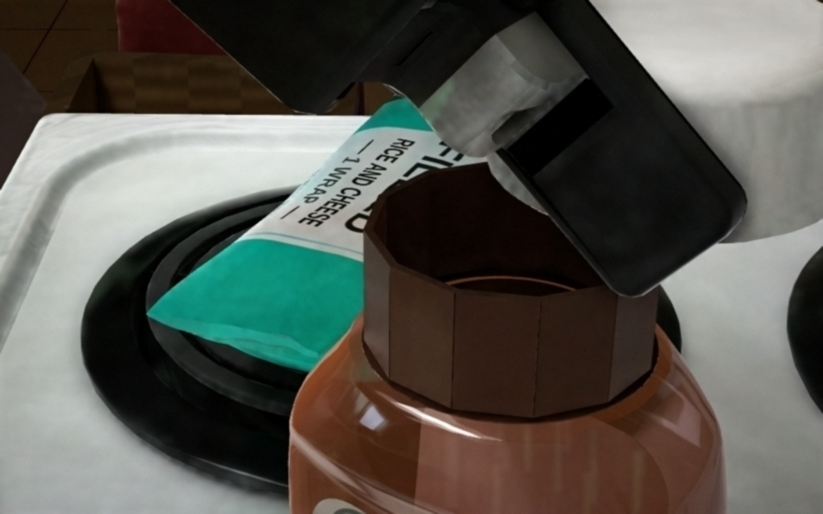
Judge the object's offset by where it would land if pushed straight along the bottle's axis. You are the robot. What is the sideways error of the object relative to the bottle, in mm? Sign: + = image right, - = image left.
+22.1 mm
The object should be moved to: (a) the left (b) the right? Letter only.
a
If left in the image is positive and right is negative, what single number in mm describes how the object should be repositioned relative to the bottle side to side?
+22.1 mm
